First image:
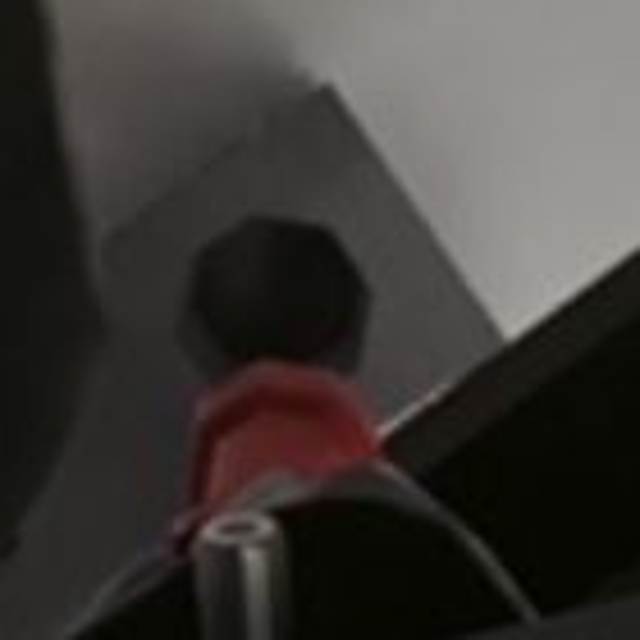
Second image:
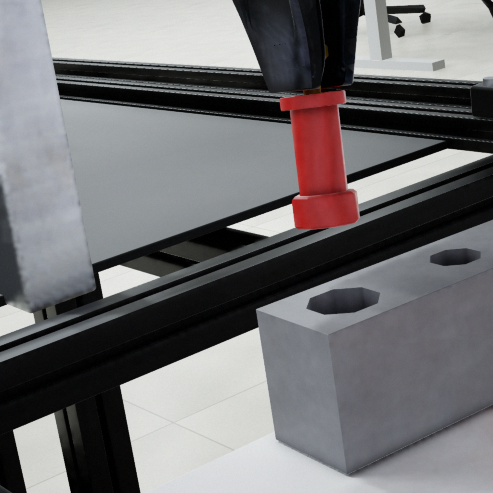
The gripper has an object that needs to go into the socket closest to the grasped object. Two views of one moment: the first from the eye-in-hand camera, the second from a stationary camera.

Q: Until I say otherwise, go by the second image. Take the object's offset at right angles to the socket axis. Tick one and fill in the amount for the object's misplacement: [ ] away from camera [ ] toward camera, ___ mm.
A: Away from camera, 12.2 mm
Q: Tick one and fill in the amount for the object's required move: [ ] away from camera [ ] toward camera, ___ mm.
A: Toward camera, 12.2 mm
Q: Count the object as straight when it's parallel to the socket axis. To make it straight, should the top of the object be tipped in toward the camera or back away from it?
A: It should be tipped 11 degrees in toward the camera.
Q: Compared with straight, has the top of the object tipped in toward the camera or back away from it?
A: It has tipped 11 degrees back away from the camera.
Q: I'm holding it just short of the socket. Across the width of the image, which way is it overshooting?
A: To the left.
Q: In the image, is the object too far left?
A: Yes
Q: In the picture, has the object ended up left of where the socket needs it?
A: Yes
